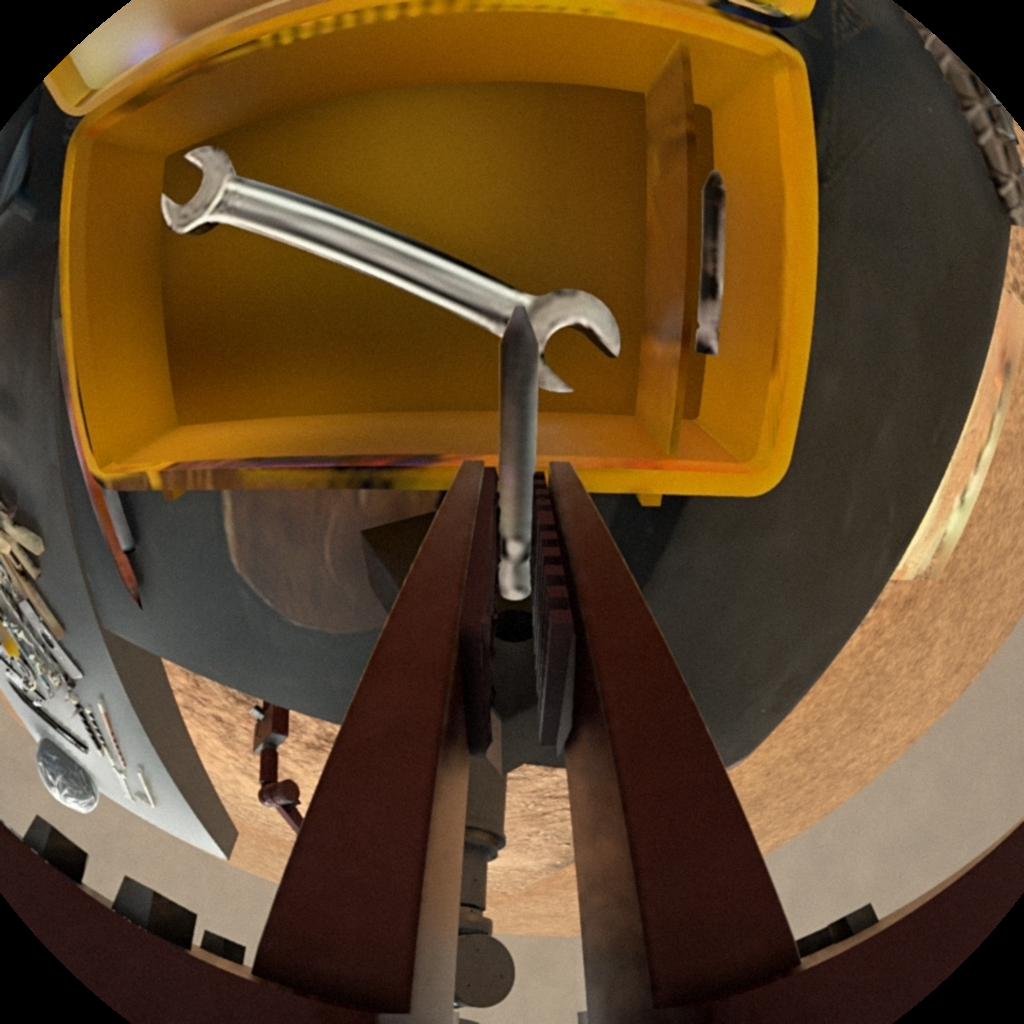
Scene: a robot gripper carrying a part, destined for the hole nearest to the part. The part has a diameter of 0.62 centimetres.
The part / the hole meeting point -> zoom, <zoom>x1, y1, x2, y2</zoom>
<zoom>360, 410, 630, 680</zoom>
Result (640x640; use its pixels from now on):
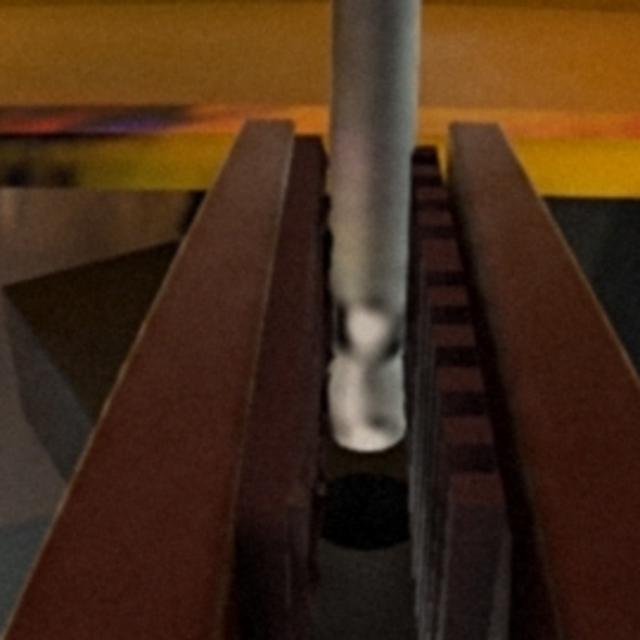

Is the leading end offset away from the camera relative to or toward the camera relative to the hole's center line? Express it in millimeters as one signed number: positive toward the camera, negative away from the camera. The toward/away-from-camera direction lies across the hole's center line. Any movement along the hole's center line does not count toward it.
-4.2

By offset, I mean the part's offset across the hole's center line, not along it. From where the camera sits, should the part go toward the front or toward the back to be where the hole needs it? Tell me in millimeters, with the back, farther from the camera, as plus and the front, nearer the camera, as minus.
-4.2 mm

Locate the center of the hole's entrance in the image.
(365, 510)

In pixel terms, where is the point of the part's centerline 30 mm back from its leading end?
(373, 83)

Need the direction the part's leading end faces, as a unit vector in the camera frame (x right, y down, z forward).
[-0.01, 0.90, 0.43]

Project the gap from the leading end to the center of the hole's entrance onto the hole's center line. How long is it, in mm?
5.2 mm

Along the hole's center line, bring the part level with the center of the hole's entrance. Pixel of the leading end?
(366, 478)

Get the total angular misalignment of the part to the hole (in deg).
0 degrees
